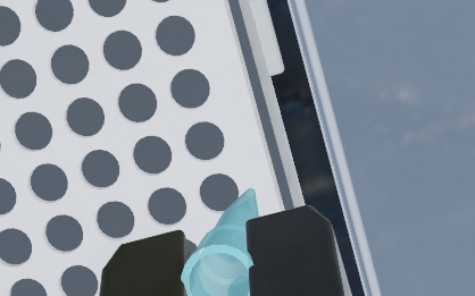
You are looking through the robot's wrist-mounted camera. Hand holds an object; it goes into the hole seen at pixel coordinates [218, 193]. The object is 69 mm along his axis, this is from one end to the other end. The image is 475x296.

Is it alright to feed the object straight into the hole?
No. Shift the object 6.8 mm left and 3.4 mm toward the bottom of the picture. Then guide it straight in.

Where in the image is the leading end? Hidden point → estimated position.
(250, 192)

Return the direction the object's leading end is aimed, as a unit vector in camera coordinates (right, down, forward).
[0.06, -0.15, 0.99]

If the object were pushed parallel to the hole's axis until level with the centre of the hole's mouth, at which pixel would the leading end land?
(253, 176)

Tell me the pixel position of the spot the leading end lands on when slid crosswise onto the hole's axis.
(212, 210)

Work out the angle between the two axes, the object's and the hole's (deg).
2 deg
